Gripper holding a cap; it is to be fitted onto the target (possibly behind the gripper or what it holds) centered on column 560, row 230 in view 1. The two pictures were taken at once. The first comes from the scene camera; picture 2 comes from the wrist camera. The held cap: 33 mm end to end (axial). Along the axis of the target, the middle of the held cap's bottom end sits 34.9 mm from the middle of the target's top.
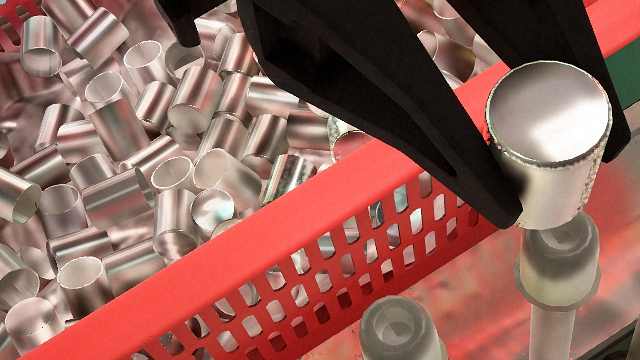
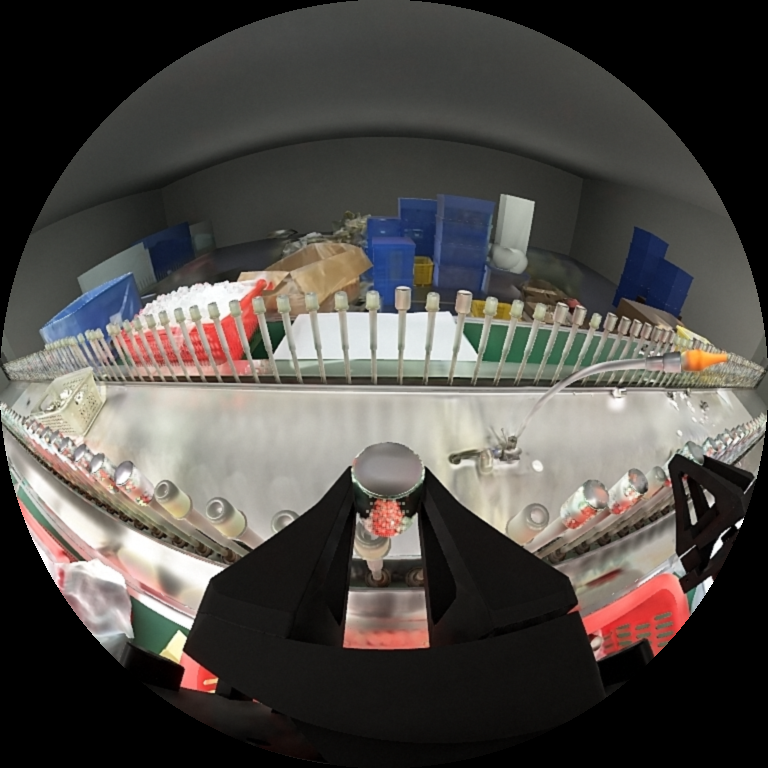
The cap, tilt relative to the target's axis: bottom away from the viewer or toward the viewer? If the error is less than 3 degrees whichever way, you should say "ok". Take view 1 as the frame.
away
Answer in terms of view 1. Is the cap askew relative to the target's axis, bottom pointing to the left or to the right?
left
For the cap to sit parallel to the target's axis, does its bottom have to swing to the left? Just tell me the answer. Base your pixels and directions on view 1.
no
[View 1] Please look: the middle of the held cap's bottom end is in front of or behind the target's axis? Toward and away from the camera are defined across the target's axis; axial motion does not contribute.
in front
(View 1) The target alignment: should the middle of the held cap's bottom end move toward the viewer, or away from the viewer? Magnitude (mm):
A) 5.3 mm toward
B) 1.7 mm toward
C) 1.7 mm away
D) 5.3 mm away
D
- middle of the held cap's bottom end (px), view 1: x=535, y=179
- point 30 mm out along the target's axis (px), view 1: x=564, y=171
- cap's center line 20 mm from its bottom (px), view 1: x=543, y=138
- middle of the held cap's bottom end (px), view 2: x=386, y=510
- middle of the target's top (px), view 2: x=370, y=531
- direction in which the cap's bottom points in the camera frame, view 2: [-0.01, 0.82, 0.57]
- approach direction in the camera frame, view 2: [-0.01, 0.75, 0.66]
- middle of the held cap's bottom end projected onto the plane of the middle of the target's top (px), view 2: x=385, y=532
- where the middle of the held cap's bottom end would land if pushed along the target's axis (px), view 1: x=534, y=247
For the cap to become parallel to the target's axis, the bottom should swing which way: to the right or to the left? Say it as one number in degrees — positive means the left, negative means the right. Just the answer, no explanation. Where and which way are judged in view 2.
-0.3
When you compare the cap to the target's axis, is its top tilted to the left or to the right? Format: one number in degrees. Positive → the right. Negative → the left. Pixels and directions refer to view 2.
+0.3
